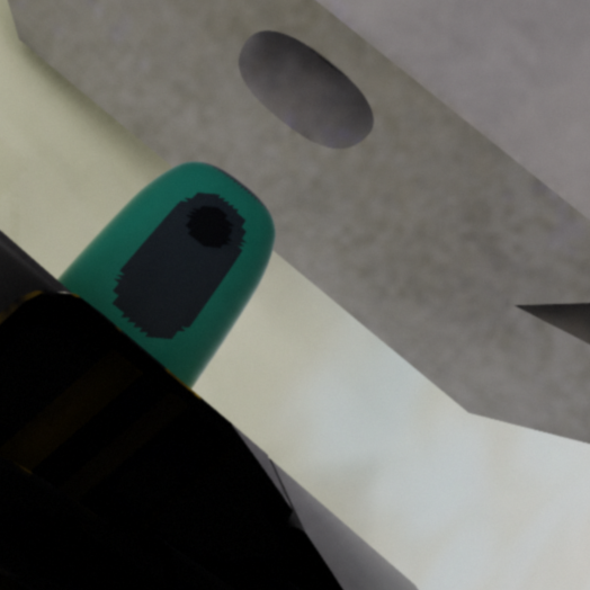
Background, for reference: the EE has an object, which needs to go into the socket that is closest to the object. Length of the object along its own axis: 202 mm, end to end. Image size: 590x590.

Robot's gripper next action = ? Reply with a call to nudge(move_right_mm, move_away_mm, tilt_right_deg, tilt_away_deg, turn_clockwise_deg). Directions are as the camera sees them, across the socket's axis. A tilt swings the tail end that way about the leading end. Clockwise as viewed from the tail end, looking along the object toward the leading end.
nudge(-1.9, 2.4, -1, 2, 0)
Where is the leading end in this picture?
(236, 188)
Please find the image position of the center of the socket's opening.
(301, 93)
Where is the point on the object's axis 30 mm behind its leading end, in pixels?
(138, 314)
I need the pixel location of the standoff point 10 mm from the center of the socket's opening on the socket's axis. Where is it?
(273, 127)
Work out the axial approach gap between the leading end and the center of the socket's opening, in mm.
26 mm
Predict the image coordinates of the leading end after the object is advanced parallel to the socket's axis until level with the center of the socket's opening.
(312, 94)
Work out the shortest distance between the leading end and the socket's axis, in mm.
3 mm
